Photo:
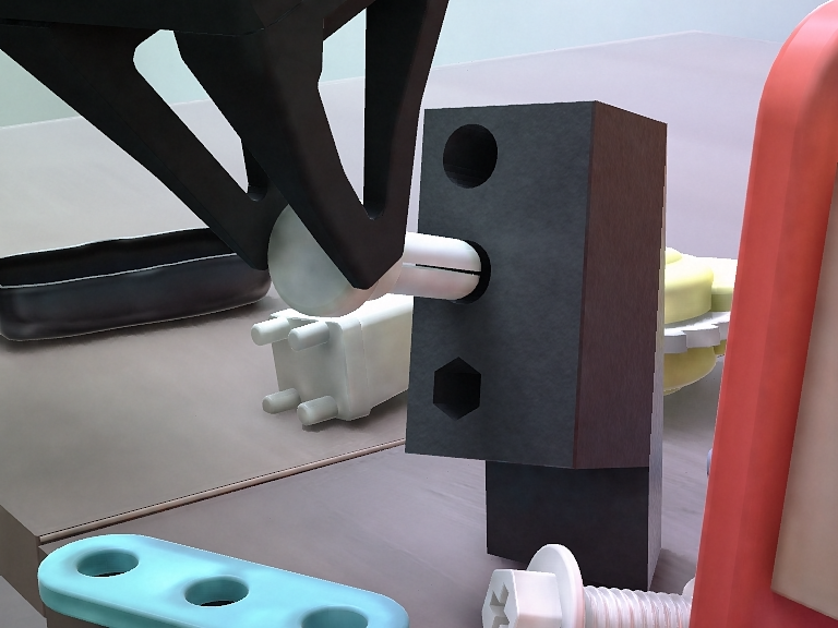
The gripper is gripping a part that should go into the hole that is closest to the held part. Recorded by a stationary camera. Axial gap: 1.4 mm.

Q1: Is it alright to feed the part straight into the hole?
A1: Yes. It's lined up and straight, so push it straight in.
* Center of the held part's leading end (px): (459, 270)
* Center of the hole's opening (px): (463, 272)
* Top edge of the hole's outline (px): (468, 239)
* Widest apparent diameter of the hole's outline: 65 px
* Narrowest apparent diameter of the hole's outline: 54 px
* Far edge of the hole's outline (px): (436, 268)
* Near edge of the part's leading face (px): (483, 273)
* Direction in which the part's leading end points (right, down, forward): [0.58, 0.05, 0.81]
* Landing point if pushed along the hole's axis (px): (463, 270)
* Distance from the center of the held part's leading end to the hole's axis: 0.4 mm
